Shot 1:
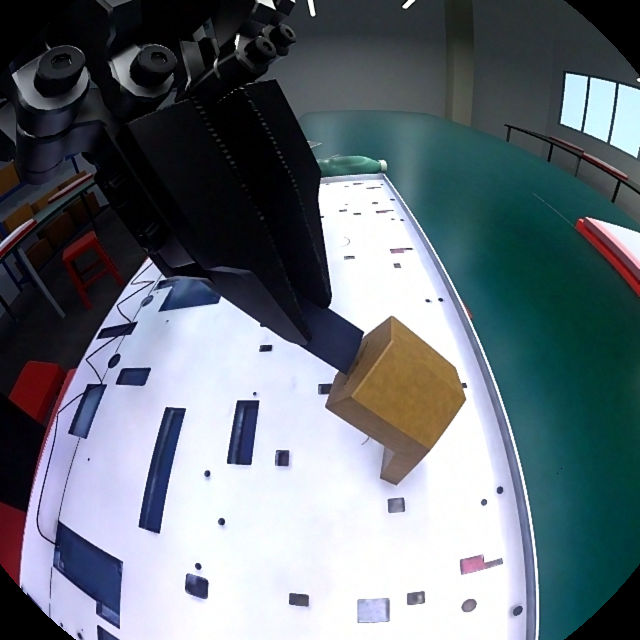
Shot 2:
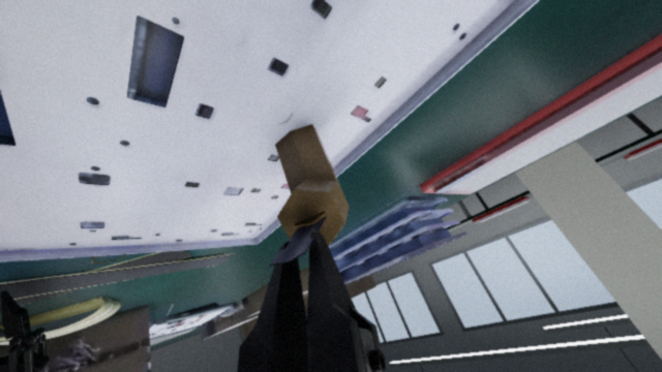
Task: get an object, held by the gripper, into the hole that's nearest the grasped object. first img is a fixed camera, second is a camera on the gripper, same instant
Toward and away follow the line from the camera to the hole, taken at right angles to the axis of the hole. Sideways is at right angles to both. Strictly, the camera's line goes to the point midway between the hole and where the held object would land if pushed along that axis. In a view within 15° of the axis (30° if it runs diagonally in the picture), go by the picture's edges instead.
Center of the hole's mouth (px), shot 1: (358, 361)
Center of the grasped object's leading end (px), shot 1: (357, 352)
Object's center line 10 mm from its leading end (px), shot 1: (327, 333)
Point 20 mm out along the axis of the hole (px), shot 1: (302, 319)
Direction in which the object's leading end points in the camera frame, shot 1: [0.83, 0.54, 0.11]
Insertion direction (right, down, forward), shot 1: [0.80, 0.60, 0.05]
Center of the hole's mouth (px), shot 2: (310, 220)
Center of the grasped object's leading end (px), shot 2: (313, 223)
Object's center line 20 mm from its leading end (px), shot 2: (298, 244)
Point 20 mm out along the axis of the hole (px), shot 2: (299, 238)
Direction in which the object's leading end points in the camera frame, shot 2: [0.20, -0.26, 0.95]
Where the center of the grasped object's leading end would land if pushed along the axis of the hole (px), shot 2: (313, 221)
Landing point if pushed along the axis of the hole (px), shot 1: (362, 356)
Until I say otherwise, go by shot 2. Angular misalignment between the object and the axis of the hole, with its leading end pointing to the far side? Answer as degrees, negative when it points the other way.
-5
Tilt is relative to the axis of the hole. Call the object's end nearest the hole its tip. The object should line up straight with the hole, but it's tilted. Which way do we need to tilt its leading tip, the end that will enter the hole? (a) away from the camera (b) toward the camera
a
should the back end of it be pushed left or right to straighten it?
right
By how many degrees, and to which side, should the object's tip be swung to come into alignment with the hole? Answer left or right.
2 degrees, left
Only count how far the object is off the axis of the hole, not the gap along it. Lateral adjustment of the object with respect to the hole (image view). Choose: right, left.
Left
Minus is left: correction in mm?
-1.8 mm
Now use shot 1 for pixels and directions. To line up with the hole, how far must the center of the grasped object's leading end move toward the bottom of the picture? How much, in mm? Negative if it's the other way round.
1.7
